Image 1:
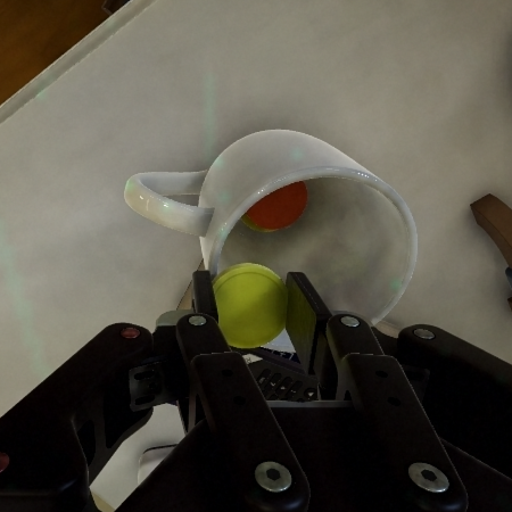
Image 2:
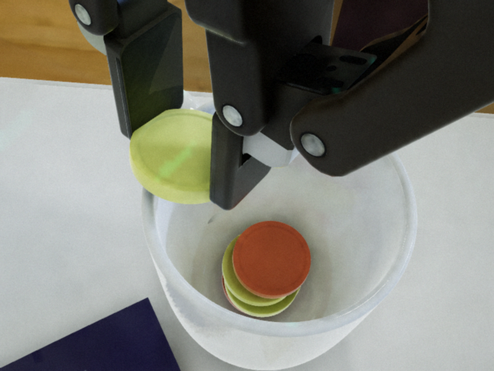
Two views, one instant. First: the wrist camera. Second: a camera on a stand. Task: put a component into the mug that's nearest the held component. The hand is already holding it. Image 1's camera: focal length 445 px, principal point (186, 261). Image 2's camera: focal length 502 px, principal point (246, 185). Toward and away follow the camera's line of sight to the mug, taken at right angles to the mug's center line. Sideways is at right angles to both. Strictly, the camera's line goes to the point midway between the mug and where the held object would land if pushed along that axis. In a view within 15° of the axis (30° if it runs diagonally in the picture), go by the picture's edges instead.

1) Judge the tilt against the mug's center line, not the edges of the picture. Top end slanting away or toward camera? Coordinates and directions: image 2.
away

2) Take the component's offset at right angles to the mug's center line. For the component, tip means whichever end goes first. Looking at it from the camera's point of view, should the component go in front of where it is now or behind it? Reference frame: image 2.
front

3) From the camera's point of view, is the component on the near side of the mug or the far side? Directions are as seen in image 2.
The far side.

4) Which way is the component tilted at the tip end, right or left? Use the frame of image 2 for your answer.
Left

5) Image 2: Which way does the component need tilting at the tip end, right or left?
Right

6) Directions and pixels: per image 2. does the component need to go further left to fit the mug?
no
